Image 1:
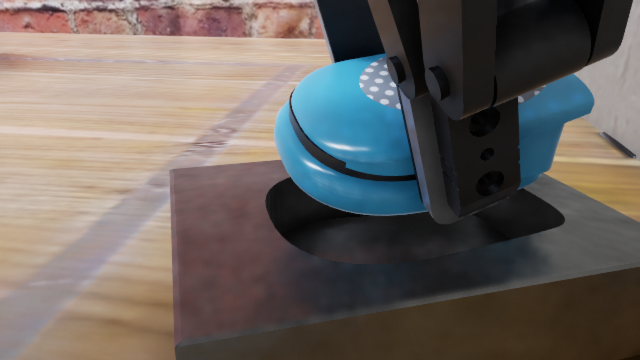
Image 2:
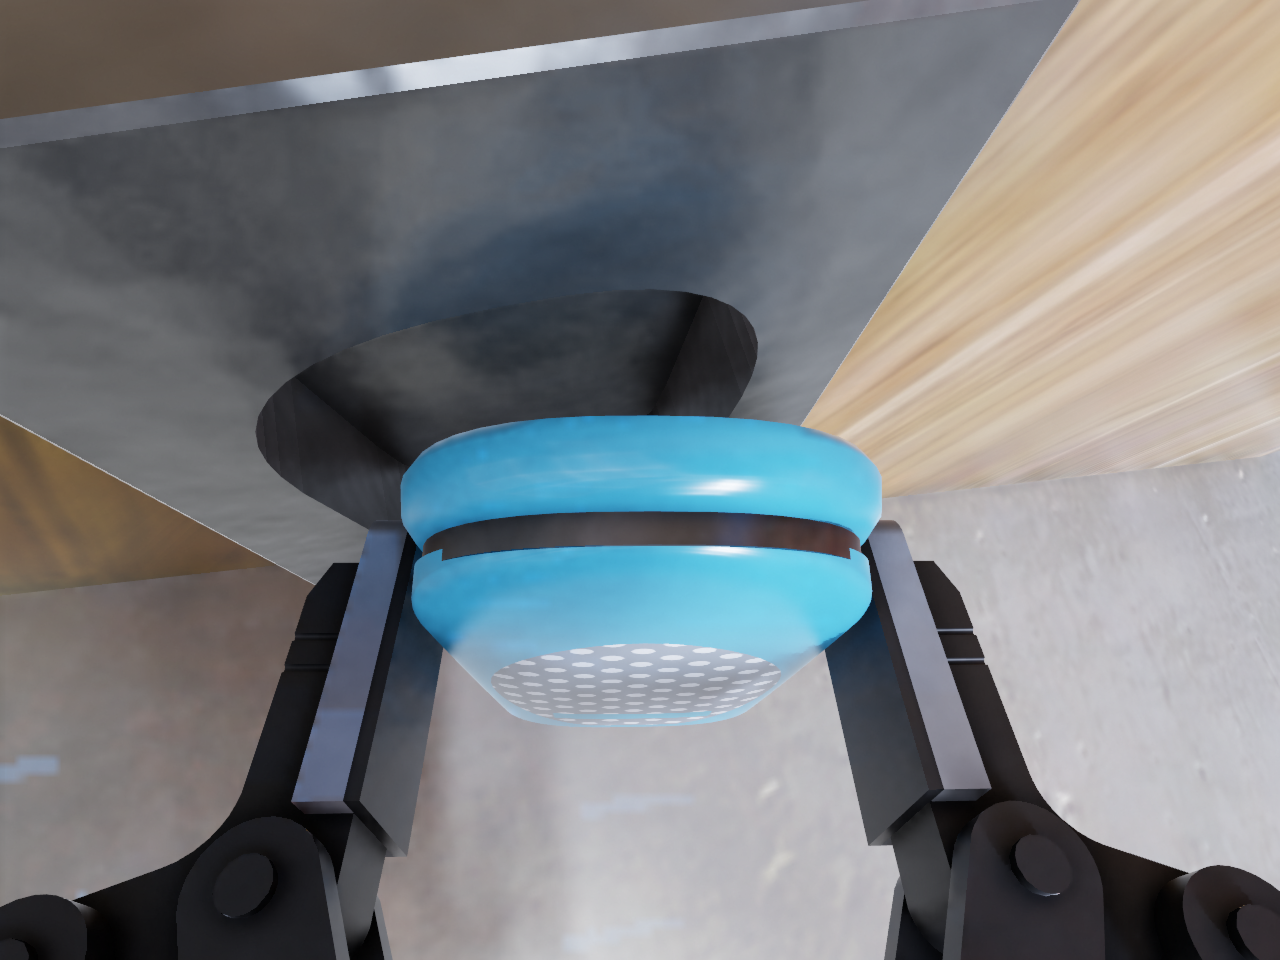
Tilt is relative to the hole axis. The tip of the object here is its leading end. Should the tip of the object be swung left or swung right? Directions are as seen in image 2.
It should be swung left.
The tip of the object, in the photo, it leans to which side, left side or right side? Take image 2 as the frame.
right
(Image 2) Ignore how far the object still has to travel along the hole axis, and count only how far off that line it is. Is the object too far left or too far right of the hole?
right
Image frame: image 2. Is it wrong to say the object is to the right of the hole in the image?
No
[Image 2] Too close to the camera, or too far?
Too far.
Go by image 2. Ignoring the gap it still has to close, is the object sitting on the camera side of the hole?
No
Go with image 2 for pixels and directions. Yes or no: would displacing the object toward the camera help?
Yes
